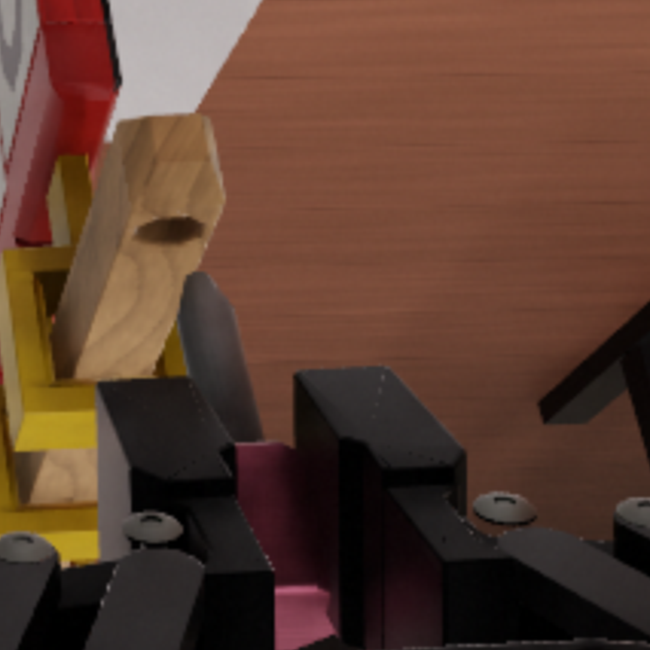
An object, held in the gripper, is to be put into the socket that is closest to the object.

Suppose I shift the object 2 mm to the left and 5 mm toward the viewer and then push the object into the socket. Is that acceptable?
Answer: Not yet. That move goes the wrong way. Tilt the object's back end 9° away from the viewer, pivoting on its leading end. Shift the object 2 mm to the left and 5 mm away from the viewer. Then slide it straight in.
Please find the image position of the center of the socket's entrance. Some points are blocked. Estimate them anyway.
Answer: [168, 231]
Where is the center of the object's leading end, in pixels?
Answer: [196, 275]
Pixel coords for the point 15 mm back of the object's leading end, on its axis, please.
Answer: [230, 429]
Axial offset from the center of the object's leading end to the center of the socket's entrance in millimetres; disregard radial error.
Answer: 7 mm
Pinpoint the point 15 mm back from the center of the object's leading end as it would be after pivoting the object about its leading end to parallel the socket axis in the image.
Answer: [226, 439]
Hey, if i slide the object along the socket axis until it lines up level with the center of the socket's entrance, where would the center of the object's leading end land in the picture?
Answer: [183, 206]
